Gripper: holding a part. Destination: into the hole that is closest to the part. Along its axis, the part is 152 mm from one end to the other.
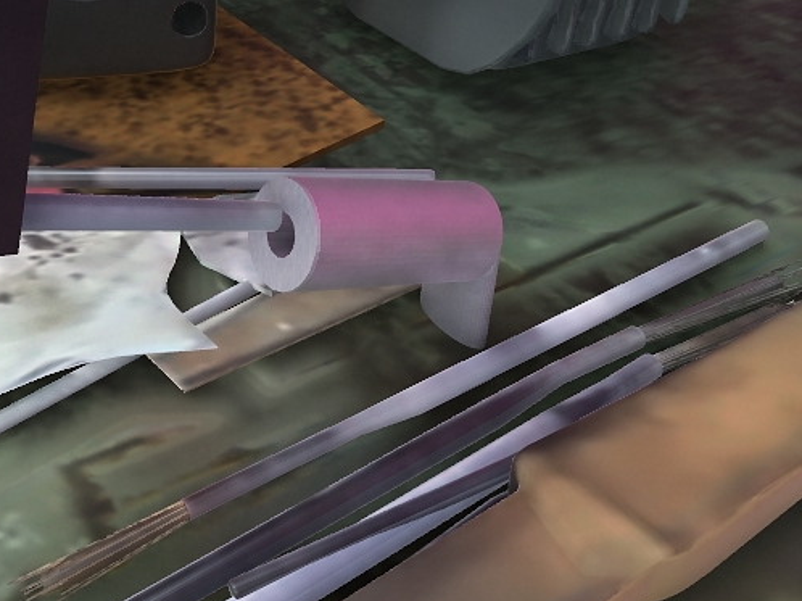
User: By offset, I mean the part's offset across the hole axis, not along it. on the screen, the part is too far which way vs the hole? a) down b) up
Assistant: b

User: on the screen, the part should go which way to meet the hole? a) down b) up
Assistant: a

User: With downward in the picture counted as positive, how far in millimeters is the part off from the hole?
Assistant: -2.8 mm

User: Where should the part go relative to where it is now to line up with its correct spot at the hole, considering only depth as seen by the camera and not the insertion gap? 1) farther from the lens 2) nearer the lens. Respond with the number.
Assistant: 2

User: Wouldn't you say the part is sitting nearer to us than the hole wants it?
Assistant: No
